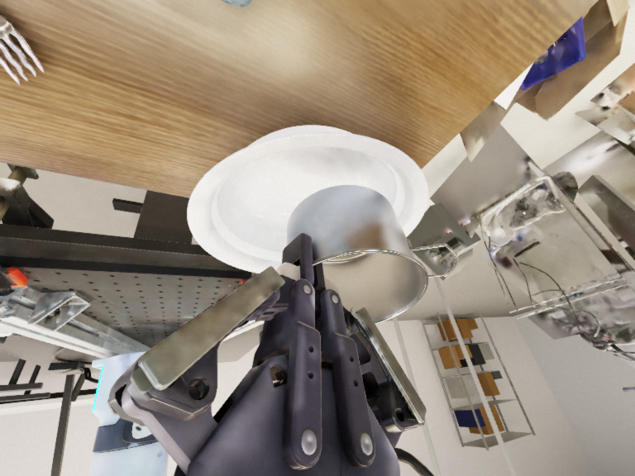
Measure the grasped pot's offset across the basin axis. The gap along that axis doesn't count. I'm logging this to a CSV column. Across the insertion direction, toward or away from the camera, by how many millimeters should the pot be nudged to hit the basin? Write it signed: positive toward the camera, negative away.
-19.6
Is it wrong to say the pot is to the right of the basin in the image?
No
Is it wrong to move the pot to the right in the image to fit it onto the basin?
Yes
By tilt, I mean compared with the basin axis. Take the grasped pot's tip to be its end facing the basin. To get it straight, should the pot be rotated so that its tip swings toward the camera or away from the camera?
Toward the camera
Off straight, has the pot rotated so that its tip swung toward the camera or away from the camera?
Away from the camera
